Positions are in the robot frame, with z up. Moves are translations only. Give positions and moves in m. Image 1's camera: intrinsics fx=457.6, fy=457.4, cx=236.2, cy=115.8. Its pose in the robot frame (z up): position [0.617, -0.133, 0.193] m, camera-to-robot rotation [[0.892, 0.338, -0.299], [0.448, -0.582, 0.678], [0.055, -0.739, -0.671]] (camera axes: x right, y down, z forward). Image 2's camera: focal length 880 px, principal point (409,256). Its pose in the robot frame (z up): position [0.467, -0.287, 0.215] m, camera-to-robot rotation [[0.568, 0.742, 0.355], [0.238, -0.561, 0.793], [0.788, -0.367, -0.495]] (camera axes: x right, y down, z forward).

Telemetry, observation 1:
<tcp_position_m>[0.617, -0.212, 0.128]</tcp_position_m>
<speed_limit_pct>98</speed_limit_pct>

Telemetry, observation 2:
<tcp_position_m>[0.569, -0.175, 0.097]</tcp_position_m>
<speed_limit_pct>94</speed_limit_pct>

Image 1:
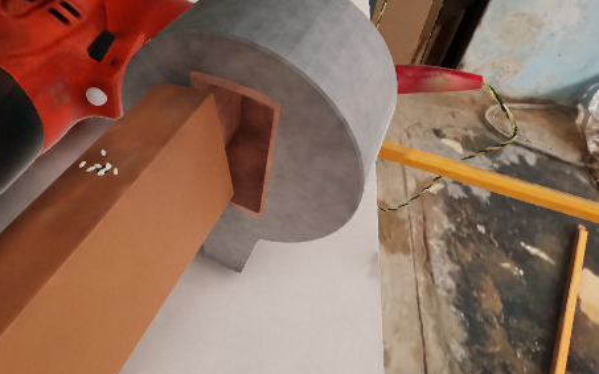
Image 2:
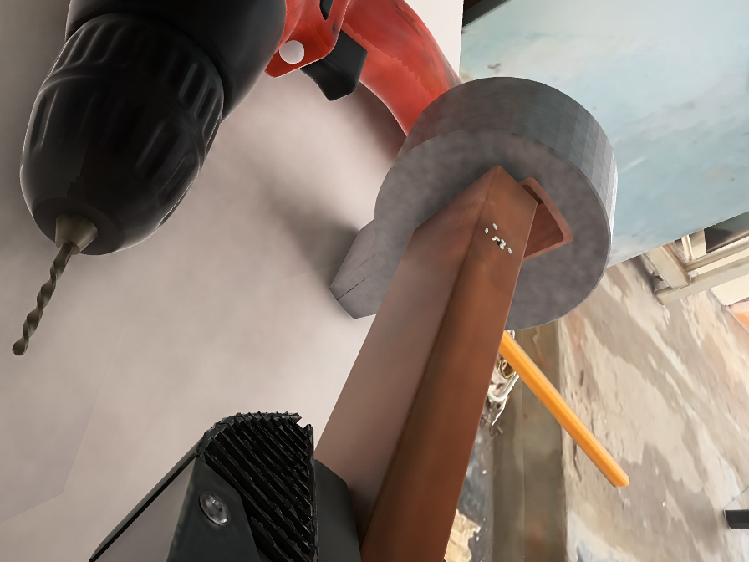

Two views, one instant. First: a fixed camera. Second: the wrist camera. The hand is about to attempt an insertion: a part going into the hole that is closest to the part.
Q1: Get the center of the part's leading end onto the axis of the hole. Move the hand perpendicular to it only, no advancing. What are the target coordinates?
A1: [0.579, -0.175, 0.096]
